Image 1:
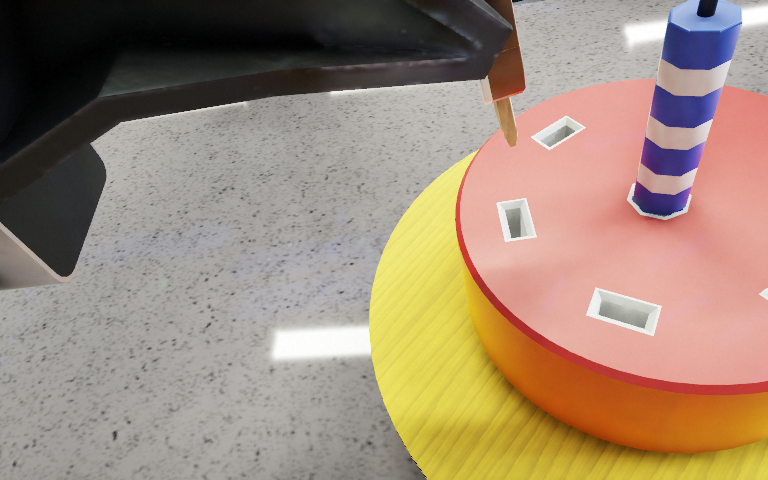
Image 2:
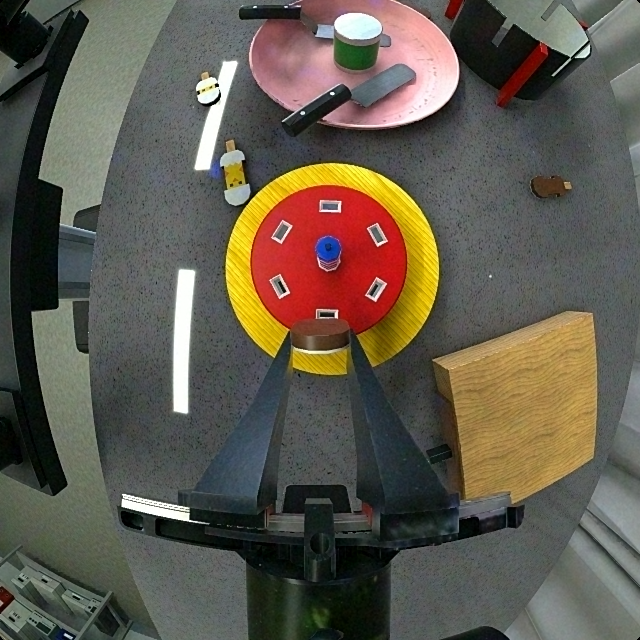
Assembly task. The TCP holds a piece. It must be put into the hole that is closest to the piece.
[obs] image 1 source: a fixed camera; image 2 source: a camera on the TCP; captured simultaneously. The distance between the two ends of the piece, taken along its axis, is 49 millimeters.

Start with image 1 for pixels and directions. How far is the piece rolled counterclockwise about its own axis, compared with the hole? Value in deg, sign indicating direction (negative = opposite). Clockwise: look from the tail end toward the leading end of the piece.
3
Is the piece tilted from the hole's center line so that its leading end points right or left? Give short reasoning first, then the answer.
Leading end at (509, 137)
10 mm back along its center line: (501, 102)
If it were straight, that would be at (508, 101)
The difference has a component of 6.7 px left
At about 4.76 px/mm, that's 6.7 / 4.76 = 1.4 mm
Its tail end leans asin(1.4 / 10) = 8° that way, so its leading end points right
=> right
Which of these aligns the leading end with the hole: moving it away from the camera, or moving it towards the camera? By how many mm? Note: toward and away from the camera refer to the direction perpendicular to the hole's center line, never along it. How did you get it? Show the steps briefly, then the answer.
Leading end at (509, 137), hole at (515, 219)
Gap along the axis ≈ 26.6 mm
Pushed straight in, it lands at (512, 213)
Its miss has a component of 5.7 px away from the camera
Scale that way ≈ 2.83 px/mm
Offset = 5.7 / 2.83 = 2.0 mm
=> 2.0 mm towards
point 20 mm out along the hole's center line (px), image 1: (514, 163)
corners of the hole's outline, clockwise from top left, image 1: (501, 204), (522, 201), (531, 234), (508, 238)
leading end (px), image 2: (323, 319)
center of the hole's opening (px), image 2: (327, 315)
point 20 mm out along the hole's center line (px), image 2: (326, 317)
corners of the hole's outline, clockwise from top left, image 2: (318, 310), (336, 311), (336, 320), (317, 319)
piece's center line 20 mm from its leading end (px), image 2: (321, 327)
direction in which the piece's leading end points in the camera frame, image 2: [0.04, -0.21, 0.98]
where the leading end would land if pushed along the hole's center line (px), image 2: (323, 316)
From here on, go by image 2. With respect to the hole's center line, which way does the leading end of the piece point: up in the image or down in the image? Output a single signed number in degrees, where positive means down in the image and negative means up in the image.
-8
